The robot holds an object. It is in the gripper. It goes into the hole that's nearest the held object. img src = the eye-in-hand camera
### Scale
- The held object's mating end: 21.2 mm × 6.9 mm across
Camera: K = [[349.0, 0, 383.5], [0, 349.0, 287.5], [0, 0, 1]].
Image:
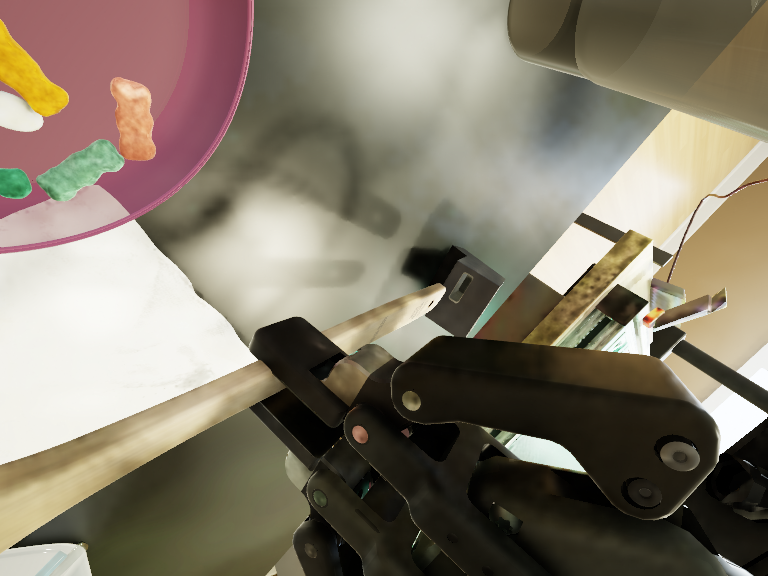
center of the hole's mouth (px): (460, 288)
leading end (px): (437, 295)
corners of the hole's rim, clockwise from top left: (464, 272), (473, 278), (457, 302), (448, 297)
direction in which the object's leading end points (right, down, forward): [0.47, -0.16, 0.87]
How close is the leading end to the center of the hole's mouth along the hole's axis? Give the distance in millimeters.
Unclear from this far: roughly 1 to 28 mm. A closer look would help.
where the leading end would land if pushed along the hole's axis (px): (445, 289)
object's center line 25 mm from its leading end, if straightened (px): (426, 302)
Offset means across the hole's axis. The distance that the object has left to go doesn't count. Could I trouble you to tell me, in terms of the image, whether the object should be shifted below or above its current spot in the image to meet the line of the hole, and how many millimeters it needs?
Above, 2.2 mm
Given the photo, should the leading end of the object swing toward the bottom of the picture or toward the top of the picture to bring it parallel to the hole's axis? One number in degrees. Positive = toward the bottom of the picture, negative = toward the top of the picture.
-1
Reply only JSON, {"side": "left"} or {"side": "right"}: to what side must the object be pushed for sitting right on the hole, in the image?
{"side": "right"}
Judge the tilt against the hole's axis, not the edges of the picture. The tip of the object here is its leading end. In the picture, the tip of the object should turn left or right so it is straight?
left
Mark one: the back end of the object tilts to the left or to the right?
left
